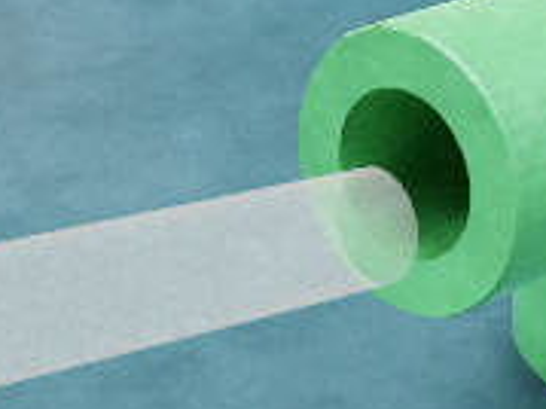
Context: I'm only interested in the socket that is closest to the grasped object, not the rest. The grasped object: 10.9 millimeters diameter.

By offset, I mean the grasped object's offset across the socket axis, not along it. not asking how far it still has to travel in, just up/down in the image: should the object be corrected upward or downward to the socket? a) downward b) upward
b
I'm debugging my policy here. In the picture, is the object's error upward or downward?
Downward
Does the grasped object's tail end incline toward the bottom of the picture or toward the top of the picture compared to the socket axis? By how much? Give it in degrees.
6 deg up
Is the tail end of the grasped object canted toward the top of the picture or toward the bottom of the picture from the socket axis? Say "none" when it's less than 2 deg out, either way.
Up
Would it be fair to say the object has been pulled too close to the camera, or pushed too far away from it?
pushed
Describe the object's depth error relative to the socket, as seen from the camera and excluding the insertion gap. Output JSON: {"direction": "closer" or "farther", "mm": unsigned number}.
{"direction": "farther", "mm": 3}
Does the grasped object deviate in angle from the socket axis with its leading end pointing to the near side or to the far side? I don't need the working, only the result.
Near side
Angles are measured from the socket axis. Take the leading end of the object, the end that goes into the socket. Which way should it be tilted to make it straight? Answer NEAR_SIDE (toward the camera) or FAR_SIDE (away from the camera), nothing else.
FAR_SIDE
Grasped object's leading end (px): (377, 225)
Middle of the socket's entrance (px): (403, 174)
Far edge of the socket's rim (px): (347, 196)
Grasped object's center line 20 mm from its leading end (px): (201, 267)
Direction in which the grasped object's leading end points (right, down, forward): [0.68, -0.19, 0.71]
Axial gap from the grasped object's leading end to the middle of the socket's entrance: 3 mm
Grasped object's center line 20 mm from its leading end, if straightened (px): (213, 290)
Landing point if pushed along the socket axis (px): (399, 217)
